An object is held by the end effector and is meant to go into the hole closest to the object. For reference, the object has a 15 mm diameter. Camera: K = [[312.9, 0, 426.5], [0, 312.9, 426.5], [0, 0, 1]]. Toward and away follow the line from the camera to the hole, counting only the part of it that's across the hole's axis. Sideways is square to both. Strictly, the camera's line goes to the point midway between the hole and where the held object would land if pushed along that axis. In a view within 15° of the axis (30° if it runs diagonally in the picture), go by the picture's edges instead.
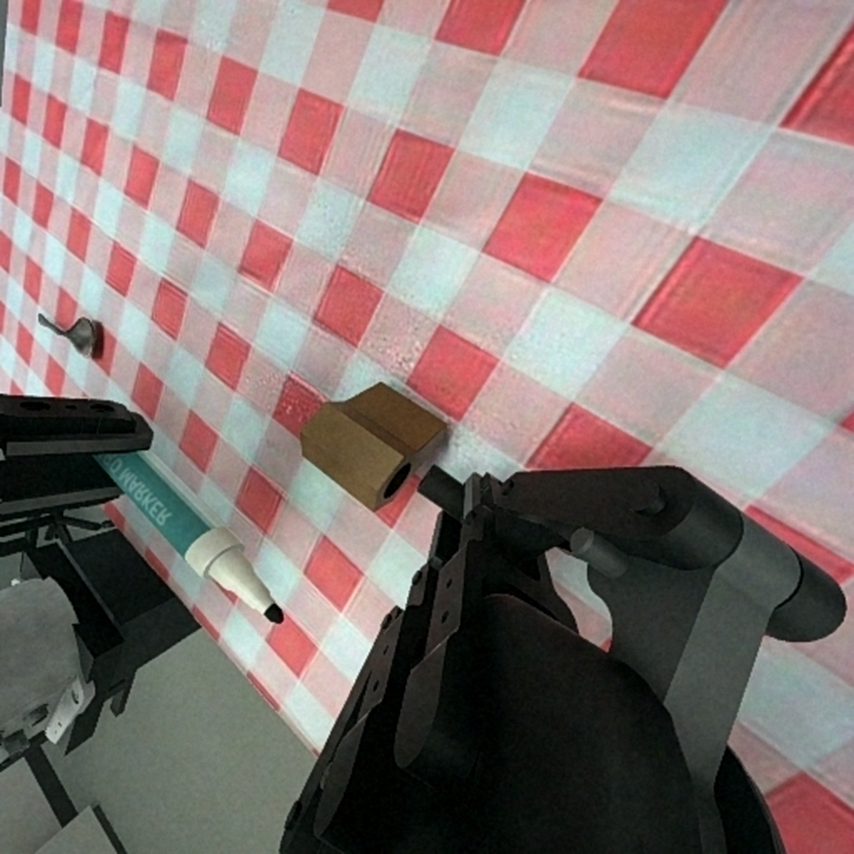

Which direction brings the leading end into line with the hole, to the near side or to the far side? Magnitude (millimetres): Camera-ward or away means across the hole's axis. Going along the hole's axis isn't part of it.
Can't tell exactly from this view: probably between 2.0 mm to the near side and 11.0 mm to the far side. I'd look again from closer, or from another side.

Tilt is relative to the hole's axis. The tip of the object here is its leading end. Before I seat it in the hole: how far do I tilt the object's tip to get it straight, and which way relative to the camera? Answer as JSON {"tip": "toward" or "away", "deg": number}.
{"tip": "away", "deg": 16}

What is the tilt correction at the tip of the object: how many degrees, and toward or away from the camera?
16° away from the camera

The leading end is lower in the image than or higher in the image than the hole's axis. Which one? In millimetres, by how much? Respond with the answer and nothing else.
8.7 mm higher

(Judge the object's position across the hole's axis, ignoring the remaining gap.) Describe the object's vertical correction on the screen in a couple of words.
Move it down
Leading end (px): [425, 477]
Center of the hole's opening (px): [397, 480]
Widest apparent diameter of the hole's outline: 44 px
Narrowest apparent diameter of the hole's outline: 11 px
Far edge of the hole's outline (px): [402, 483]
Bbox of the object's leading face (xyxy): [415, 463, 434, 490]
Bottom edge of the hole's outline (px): [384, 498]
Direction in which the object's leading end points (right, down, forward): [-0.82, -0.58, 0.01]
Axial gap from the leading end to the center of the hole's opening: 10.7 mm
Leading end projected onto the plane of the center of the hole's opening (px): [406, 463]
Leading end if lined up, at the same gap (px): [415, 494]
